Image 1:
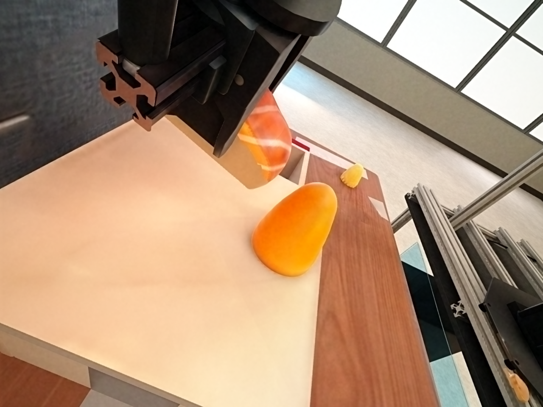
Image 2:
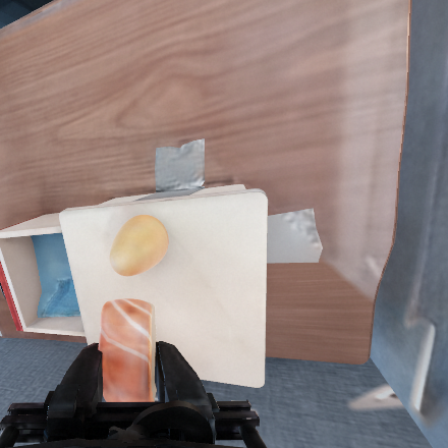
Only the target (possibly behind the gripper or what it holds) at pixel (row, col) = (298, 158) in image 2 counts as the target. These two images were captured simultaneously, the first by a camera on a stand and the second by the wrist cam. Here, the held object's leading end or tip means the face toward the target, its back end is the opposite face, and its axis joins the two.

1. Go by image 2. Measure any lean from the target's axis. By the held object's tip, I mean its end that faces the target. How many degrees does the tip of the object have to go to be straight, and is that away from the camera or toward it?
19°, toward the camera

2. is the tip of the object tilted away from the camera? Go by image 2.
yes

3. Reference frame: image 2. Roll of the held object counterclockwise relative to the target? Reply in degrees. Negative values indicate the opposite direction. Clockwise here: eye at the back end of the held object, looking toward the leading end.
-1

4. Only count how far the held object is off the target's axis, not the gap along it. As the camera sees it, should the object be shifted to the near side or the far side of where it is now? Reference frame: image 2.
the near side

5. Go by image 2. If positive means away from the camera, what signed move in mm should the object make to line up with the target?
-8 mm

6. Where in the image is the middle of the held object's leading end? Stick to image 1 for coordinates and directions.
(219, 136)

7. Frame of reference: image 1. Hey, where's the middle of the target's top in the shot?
(201, 216)

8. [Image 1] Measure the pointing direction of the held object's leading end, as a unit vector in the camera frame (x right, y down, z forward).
[-0.63, 0.42, 0.66]

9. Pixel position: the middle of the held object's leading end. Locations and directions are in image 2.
(133, 341)

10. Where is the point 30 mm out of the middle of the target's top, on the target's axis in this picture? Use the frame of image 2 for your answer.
(147, 320)

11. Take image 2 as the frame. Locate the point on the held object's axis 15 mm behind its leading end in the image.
(127, 351)

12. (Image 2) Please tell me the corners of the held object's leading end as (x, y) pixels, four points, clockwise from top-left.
(109, 299), (155, 299), (158, 386), (112, 382)

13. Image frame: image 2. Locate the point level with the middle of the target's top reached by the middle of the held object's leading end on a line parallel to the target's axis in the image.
(151, 304)

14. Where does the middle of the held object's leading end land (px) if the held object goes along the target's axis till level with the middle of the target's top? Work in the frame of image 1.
(196, 204)

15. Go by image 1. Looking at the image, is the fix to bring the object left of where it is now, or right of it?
The fix is to bring it right.

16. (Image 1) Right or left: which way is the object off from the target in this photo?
It's off to the left.
